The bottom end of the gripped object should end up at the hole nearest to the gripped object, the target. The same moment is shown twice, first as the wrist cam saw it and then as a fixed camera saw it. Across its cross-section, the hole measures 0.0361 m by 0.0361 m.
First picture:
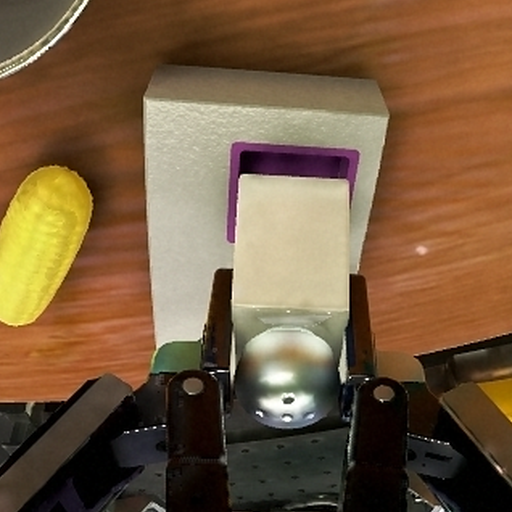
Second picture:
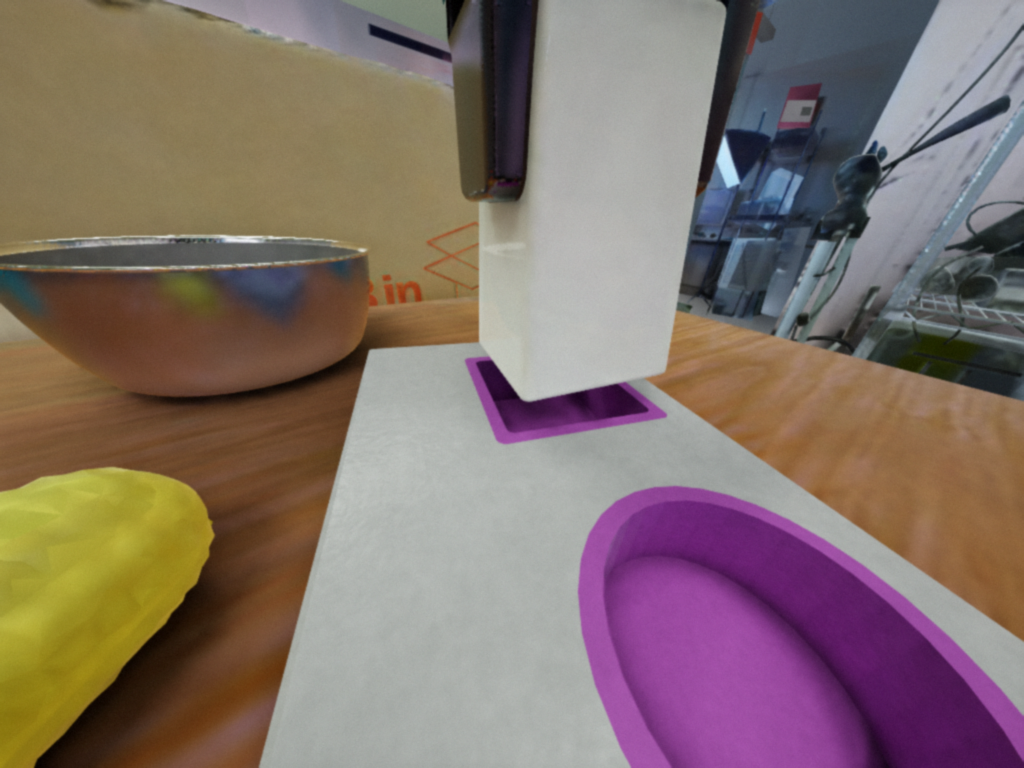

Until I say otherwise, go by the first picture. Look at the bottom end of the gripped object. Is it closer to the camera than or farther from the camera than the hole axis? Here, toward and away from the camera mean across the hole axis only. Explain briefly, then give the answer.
The first picture: leading end at (291, 219), hole at (290, 198)
The second picture: leading end at (561, 357), hole at (552, 383)
Let g be the gap along the axis, d the offset away from the first picture's camera, and s the offset to the right in the first picture
s ≈ 0.0 mm
In the first picture it looks 6.9 mm out along the axis: 0.58 g + 0.81 d = 6.9
In the second picture it looks 7.0 mm out along the axis: 0.88 g - 0.38 d + 0.28 s = 7.0
Solving: g = 8.9 mm, d = 2.2 mm
=> farther
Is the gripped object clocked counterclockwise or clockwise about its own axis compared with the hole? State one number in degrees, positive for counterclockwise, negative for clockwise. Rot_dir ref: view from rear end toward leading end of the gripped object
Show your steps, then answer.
Across its leading end, its midline runs from (239, 216) to (344, 222)
Matched to the hole, that would run from (239, 214) to (343, 224)
So it's rolled about 3° counterclockwise
=> 3
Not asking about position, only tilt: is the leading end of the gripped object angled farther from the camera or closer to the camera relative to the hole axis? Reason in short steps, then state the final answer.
Leading end at (291, 219)
50 mm back along its center line: (288, 329)
If it were straight, that would be at (299, 332)
The difference has a component of 3.5 px closer to the camera
At about 2.47 px/mm, that's 3.5 / 2.47 = 1.4 mm
Its rear end leans asin(1.4 / 50) = 2° that way, so its leading end points farther from the camera
=> farther
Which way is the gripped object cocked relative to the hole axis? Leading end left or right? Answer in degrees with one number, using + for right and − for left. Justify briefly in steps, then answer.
Leading end at (291, 219)
50 mm back along its center line: (288, 329)
If it were straight, that would be at (299, 332)
The difference has a component of 10.7 px left
At about 3.79 px/mm, that's 10.7 / 3.79 = 2.8 mm
Its rear end leans asin(2.8 / 50) = 3° that way, so its leading end points right
=> 3
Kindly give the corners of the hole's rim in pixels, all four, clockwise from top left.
(240, 150), (350, 157), (335, 241), (235, 236)
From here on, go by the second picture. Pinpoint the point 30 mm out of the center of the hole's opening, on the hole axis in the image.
(568, 267)
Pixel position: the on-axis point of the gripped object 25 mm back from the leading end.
(569, 249)
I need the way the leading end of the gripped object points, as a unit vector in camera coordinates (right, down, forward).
[0.01, 0.87, 0.49]
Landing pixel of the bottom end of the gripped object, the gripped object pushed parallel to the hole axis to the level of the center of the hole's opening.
(557, 387)
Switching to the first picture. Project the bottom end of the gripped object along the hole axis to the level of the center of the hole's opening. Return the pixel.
(290, 204)
